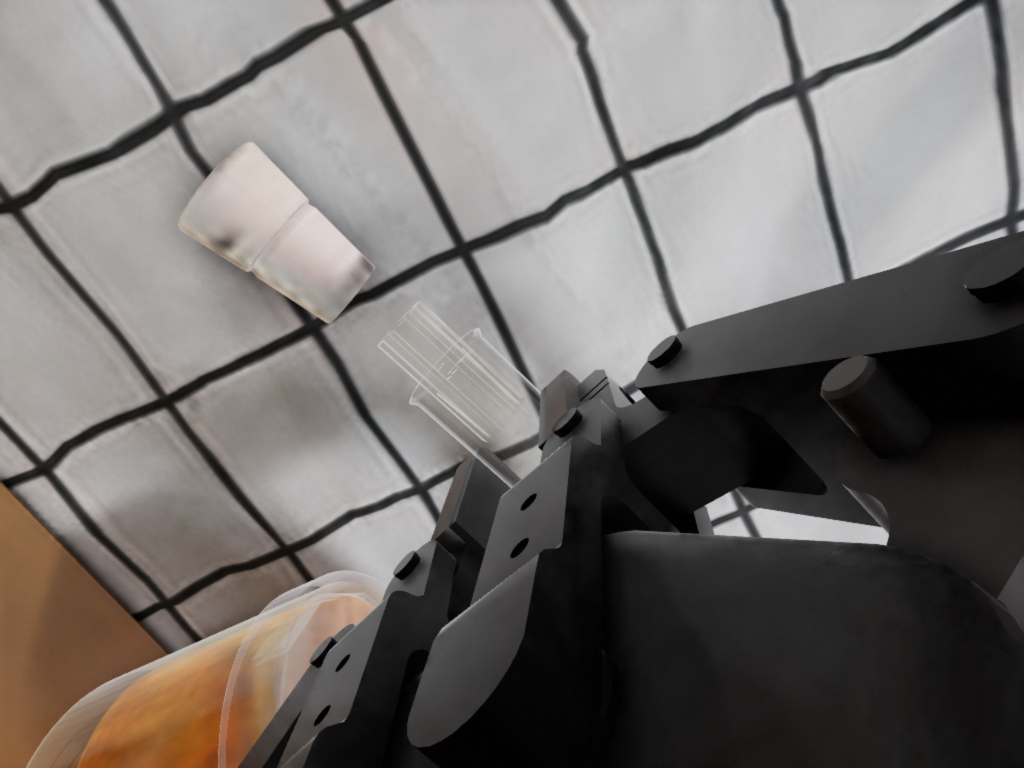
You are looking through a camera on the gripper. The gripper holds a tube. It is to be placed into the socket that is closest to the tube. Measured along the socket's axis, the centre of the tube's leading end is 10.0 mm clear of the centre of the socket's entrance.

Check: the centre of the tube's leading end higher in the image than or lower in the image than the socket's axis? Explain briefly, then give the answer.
Leading end at [398, 323], socket at [352, 296]
Gap along the axis ≈ 10.0 mm
Pushed straight in, it lands at [358, 290]
Its miss has a component of 7.9 px up in the image
Scale that way ≈ 5.05 px/mm
Offset = 7.9 / 5.05 = 1.6 mm
=> Higher
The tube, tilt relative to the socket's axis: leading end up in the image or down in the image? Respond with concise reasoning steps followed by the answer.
Leading end at [398, 323]
30 mm back along its center line: [505, 421]
If it were straight, that would be at [508, 413]
The difference has a component of 8.1 px down in the image
At about 4.73 px/mm, that's 8.1 / 4.73 = 1.7 mm
Its tail end leans asin(1.7 / 30) = 3° that way, so its leading end points up in the image
=> Up
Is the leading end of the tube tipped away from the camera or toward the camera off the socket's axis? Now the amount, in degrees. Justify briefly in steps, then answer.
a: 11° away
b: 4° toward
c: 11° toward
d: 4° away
Leading end at [398, 323]
30 mm back along its center line: [505, 421]
If it were straight, that would be at [508, 413]
The difference has a component of 3.2 px toward the camera
At about 1.53 px/mm, that's 3.2 / 1.53 = 2.1 mm
Its tail end leans asin(2.1 / 30) = 4° that way, so its leading end points away from the camera
=> d
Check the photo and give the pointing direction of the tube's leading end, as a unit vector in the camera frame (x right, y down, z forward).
[-0.71, -0.66, -0.23]
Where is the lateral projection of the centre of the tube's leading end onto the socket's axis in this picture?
[391, 327]
